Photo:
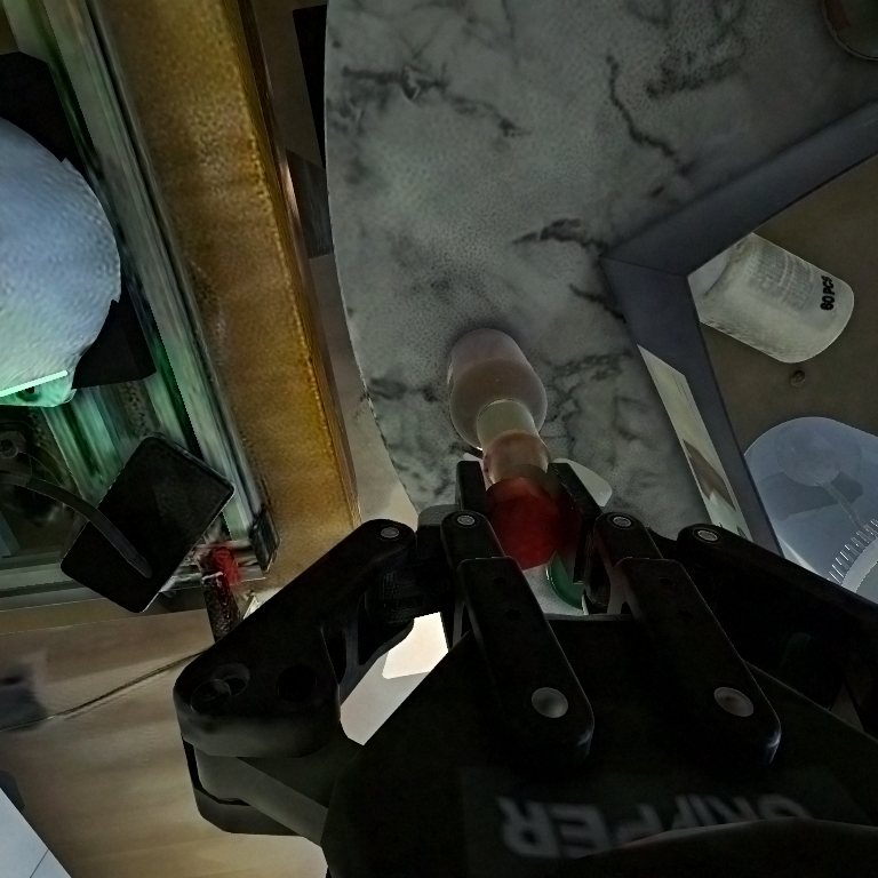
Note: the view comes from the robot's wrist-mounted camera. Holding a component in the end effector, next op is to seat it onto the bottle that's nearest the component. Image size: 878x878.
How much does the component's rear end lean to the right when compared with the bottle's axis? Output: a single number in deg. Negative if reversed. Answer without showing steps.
+4
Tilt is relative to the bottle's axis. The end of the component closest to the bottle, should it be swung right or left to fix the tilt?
It should be swung right.
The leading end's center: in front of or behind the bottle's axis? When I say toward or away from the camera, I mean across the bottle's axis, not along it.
in front
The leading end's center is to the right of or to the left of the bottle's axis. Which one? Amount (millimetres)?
left, 5.7 mm
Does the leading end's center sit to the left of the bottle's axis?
yes
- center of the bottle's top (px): [524, 487]
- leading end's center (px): [514, 513]
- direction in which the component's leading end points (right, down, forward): [-0.03, -0.29, 0.96]
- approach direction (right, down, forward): [0.00, -0.38, 0.92]
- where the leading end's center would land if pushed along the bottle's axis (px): [507, 486]
